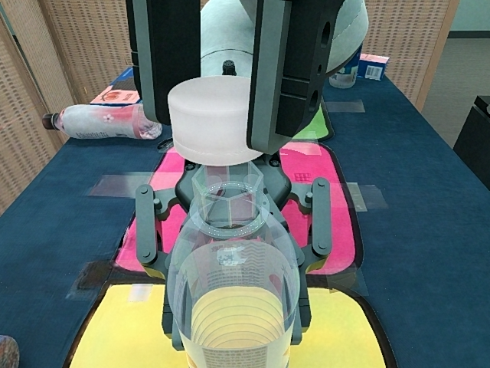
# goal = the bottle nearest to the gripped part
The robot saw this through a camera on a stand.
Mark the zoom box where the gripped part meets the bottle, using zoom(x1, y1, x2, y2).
zoom(110, 70, 290, 250)
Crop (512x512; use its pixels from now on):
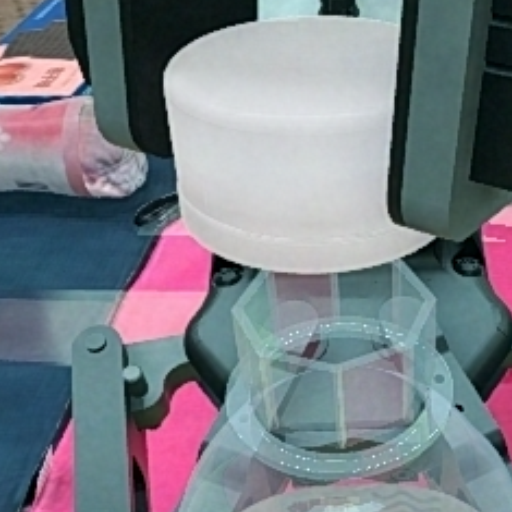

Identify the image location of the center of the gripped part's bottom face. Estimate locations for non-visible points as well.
(319, 200)

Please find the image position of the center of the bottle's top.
(334, 303)

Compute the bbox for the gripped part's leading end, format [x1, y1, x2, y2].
[181, 142, 454, 274]

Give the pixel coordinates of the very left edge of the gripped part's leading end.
(181, 206)

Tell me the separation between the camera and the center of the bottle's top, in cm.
11.8 cm

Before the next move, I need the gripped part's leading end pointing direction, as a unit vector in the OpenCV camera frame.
[0.00, 0.80, 0.59]

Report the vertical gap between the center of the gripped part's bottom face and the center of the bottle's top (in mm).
16.3 mm

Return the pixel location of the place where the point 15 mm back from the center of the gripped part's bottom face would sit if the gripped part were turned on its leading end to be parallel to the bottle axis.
(309, 79)

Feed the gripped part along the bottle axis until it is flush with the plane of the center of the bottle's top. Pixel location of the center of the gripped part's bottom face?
(327, 309)

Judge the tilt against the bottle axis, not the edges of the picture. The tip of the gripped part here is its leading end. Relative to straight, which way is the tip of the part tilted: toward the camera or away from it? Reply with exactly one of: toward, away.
toward

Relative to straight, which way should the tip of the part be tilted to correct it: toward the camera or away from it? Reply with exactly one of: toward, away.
away

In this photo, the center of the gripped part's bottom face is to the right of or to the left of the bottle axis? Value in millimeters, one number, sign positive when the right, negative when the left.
-1.0

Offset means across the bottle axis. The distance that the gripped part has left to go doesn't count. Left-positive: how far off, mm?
1.0 mm
